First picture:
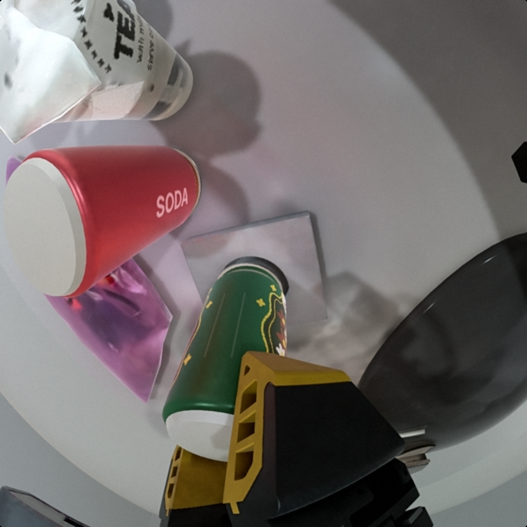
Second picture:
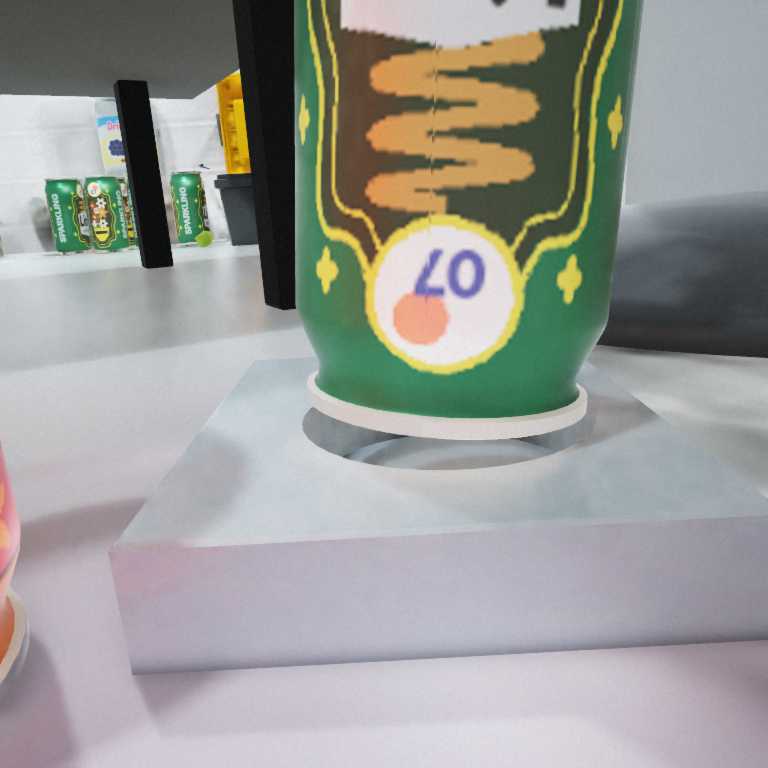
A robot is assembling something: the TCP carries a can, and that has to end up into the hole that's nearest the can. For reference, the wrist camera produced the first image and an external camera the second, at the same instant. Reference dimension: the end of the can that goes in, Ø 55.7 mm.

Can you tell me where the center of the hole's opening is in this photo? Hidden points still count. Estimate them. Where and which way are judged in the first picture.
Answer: (252, 289)
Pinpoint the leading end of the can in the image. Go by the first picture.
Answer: (248, 292)
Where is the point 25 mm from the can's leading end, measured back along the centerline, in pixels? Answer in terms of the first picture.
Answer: (245, 312)
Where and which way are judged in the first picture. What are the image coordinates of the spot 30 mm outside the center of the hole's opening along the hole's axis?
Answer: (246, 310)
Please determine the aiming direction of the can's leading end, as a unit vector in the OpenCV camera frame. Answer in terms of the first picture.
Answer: [0.06, -0.46, 0.89]
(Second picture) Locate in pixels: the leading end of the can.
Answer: (443, 396)
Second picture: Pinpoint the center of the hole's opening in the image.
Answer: (445, 411)
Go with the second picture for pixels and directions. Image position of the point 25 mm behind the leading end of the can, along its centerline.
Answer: (450, 265)
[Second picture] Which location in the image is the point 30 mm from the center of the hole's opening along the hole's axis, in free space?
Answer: (441, 258)
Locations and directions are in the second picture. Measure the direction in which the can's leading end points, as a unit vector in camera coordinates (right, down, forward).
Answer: [-0.03, 0.97, 0.24]
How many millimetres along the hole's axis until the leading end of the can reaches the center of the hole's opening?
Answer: 3.9 mm
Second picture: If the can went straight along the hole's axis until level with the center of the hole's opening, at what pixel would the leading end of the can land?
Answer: (444, 415)
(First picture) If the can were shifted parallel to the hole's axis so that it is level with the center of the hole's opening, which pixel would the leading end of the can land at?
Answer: (249, 289)
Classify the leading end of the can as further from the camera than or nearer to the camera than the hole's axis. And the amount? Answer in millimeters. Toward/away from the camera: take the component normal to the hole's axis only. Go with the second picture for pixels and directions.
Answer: 2.6 mm nearer
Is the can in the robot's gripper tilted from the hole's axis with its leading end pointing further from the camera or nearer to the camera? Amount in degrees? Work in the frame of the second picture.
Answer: 2.8° nearer
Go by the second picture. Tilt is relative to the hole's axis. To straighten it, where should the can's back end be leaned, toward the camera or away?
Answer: It should be leaned toward the camera.
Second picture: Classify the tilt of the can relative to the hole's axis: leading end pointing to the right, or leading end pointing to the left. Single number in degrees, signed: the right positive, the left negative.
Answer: -4.6
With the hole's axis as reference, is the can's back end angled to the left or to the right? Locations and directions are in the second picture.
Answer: right
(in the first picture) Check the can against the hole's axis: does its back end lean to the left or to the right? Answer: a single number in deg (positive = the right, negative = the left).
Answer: 4.5
